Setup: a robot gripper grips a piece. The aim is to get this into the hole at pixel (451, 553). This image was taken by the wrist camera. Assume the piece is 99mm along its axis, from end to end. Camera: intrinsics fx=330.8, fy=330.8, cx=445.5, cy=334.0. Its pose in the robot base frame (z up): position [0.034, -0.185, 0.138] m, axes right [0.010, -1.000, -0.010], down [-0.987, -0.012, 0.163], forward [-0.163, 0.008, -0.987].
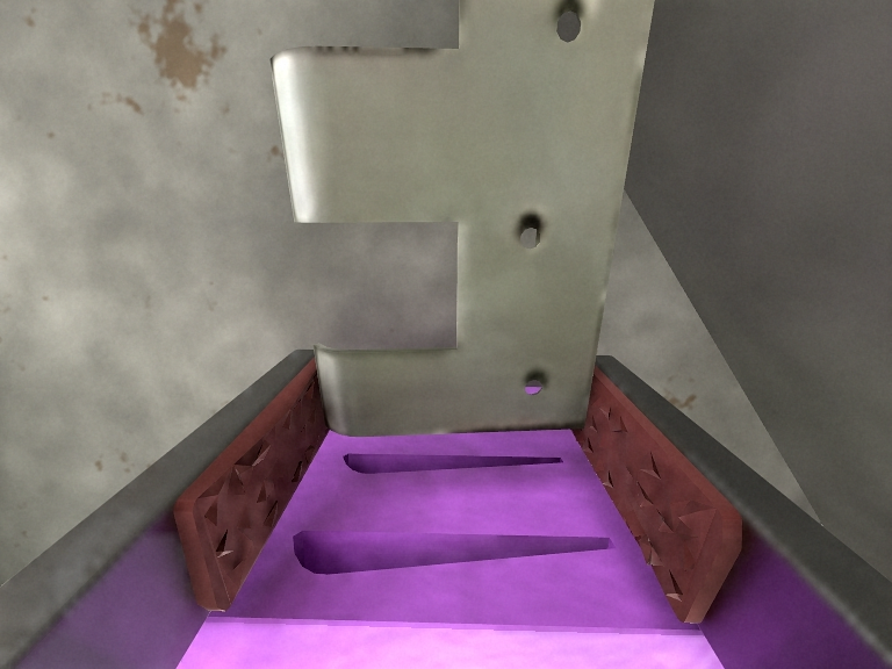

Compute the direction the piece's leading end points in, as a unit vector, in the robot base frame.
[-0.98, -0.01, -0.18]
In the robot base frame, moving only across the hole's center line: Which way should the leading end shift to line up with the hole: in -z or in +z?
+z
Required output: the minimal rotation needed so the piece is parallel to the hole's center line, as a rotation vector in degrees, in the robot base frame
[0, 11, -1]
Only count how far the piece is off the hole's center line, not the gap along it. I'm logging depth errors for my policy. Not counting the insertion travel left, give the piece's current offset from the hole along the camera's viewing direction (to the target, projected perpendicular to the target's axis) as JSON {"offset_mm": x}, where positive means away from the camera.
{"offset_mm": 12.6}
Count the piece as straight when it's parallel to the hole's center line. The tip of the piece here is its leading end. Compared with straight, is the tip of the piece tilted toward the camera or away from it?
The tip is tilted 11° away from the camera.
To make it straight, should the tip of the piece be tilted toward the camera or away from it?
The tip should be tilted 11° toward the camera.
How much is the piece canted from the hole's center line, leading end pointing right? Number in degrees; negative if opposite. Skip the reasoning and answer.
0
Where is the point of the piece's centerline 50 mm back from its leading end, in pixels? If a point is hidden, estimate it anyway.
(454,139)
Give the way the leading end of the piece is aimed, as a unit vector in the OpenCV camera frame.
[0.00, 0.94, 0.34]
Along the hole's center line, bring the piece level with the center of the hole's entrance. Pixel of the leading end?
(452,503)
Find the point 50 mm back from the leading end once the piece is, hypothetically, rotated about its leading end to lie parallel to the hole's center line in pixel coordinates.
(457,156)
